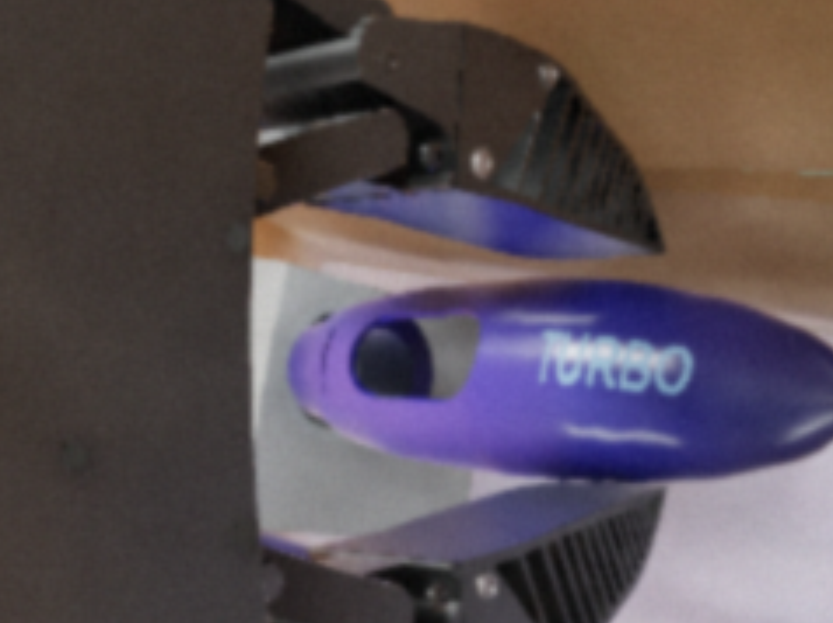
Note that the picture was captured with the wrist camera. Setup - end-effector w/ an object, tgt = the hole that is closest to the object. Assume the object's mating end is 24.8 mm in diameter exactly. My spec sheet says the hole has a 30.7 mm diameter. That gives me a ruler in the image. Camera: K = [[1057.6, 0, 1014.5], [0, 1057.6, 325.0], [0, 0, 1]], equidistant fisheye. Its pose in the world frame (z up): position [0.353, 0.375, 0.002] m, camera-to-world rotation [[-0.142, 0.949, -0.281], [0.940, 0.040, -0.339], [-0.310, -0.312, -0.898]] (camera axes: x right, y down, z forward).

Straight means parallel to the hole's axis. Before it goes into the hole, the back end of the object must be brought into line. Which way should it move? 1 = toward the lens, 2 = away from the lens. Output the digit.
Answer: 2

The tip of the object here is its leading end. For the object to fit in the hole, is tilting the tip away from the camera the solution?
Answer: No

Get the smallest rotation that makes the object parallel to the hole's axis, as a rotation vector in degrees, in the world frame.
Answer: [-6, 0, -5]

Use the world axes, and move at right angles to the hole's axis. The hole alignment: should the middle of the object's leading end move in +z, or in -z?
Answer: -z

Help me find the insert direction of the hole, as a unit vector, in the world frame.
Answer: [-0.07, -1.00, 0.00]

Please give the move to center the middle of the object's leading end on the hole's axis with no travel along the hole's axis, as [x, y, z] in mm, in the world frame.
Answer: [-1.2, 0.1, -5.5]

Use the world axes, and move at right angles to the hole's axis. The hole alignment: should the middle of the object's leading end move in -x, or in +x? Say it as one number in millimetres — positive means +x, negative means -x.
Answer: -1.2

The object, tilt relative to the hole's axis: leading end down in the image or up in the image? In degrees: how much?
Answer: down, 5.4°

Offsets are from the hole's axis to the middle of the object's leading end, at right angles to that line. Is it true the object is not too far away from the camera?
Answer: Yes

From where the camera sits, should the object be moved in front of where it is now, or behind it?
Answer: behind

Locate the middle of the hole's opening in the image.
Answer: (339, 370)

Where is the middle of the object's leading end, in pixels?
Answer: (326, 370)

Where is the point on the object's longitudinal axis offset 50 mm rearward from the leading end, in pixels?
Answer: (426, 374)

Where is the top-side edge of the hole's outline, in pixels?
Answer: (353, 312)

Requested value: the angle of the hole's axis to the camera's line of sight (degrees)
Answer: 33.4°

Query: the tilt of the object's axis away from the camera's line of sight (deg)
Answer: 27.3°

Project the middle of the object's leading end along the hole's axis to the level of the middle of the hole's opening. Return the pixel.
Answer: (322, 369)
